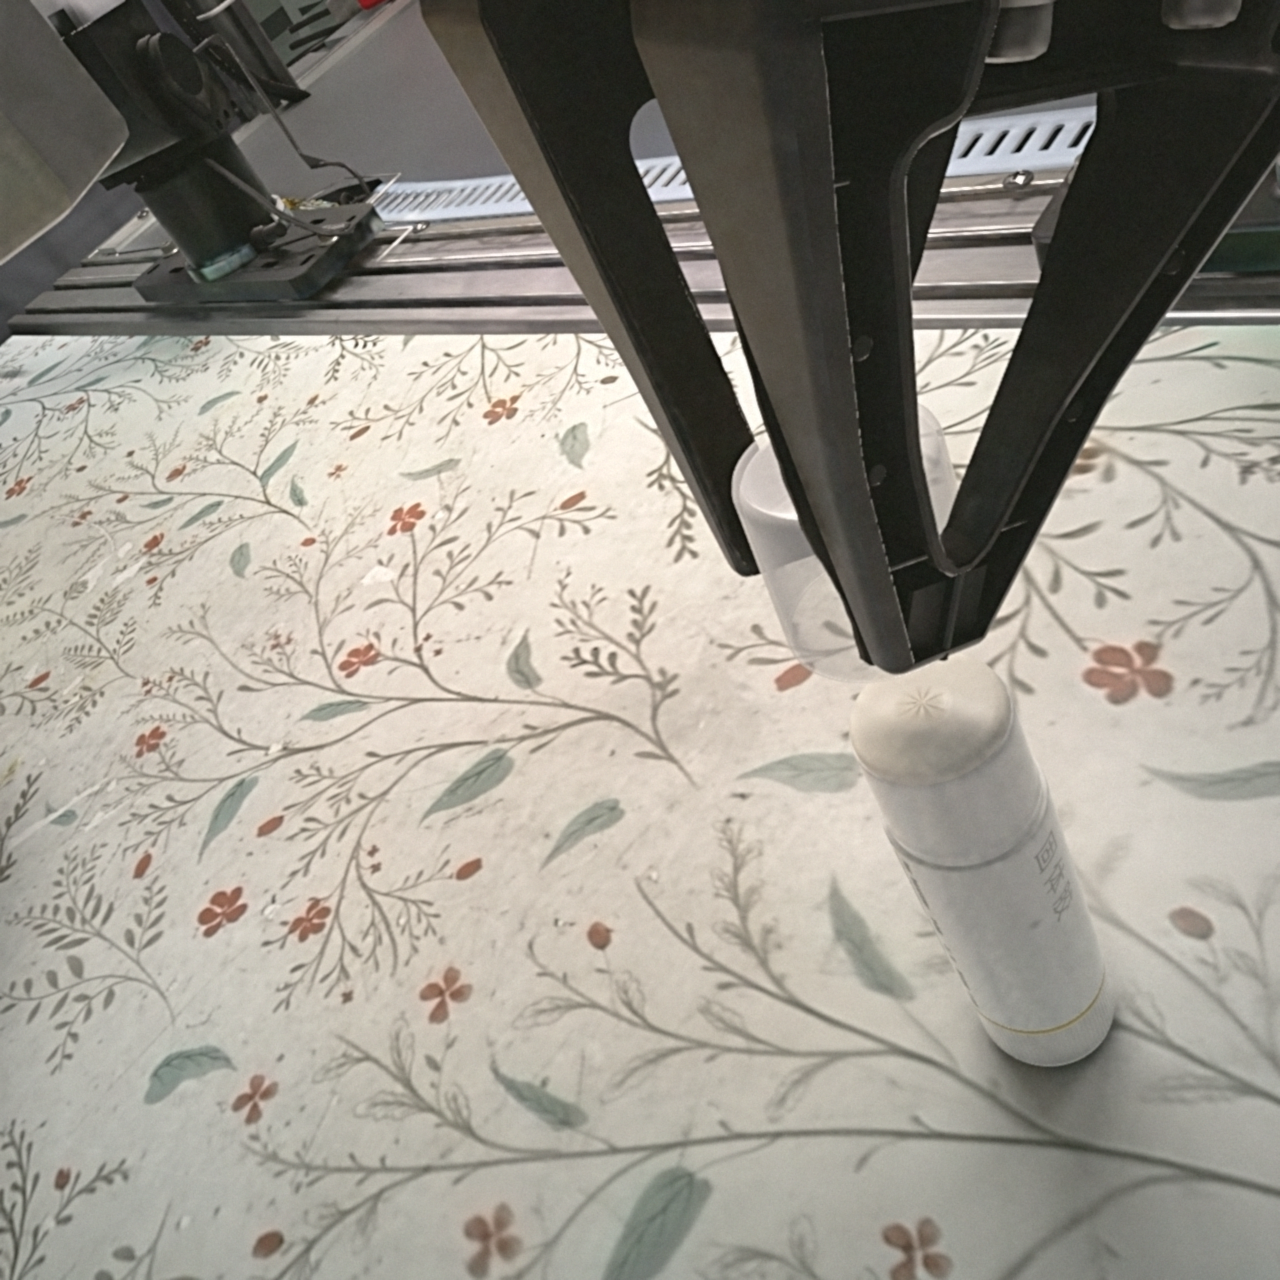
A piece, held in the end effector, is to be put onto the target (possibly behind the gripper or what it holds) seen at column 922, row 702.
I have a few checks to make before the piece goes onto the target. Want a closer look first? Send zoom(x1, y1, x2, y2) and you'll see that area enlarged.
zoom(750, 500, 1090, 840)
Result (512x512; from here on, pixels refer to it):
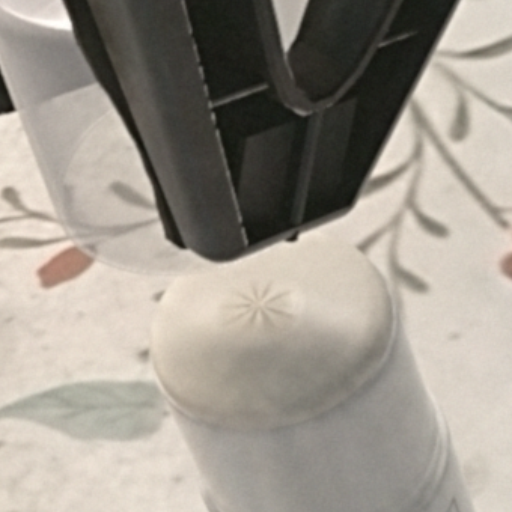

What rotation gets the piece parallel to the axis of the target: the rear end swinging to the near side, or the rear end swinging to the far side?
Near side

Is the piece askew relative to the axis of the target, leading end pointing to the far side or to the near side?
Near side

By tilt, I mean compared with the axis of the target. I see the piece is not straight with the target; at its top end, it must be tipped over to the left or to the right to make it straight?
It must be tipped to the left.

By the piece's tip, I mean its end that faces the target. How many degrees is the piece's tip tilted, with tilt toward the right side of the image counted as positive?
-3.2°

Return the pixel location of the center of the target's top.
(259, 305)

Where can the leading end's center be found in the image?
(200, 166)

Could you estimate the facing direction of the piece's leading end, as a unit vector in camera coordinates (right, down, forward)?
[0.36, 0.70, 0.61]

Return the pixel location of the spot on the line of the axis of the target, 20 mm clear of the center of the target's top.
(200, 160)

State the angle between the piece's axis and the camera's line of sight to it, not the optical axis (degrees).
49.0

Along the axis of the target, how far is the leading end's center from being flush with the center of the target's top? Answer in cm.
1.91 cm

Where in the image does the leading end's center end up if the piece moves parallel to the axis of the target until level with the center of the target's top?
(257, 304)
